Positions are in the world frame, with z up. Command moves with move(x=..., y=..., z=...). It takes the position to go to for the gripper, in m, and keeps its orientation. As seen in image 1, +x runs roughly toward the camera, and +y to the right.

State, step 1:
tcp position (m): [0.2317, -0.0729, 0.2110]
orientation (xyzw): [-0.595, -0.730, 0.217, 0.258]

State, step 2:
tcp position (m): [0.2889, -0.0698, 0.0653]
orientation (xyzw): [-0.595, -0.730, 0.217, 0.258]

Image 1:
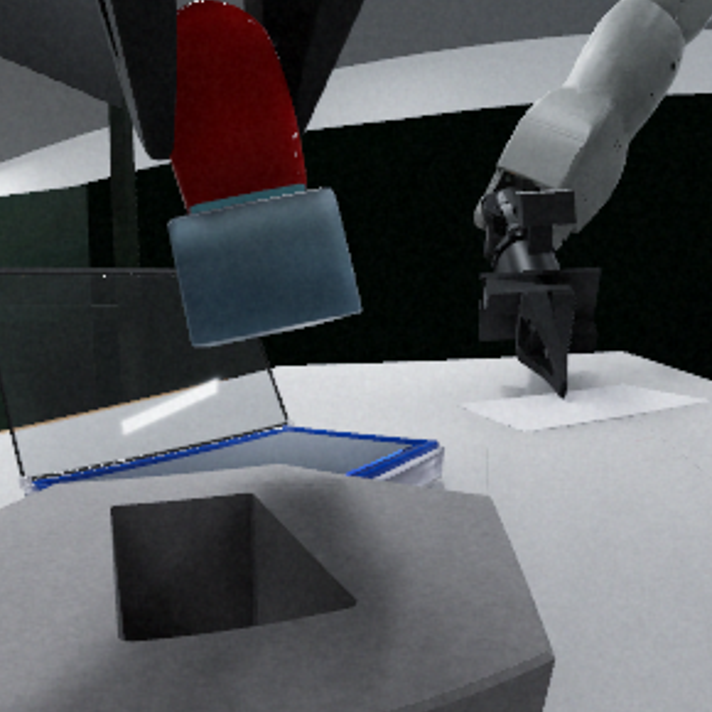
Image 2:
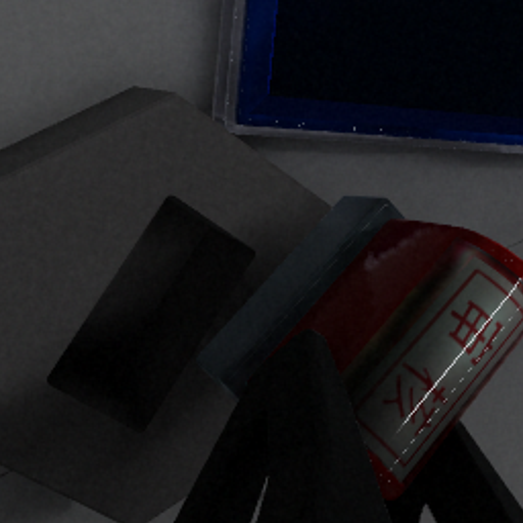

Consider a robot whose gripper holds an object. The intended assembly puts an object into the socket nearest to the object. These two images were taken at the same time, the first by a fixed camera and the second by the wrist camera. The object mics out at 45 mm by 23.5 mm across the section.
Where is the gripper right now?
[0.2889, -0.0698, 0.0653]
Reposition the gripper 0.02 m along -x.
move(x=0.2689, y=-0.0698, z=0.0653)
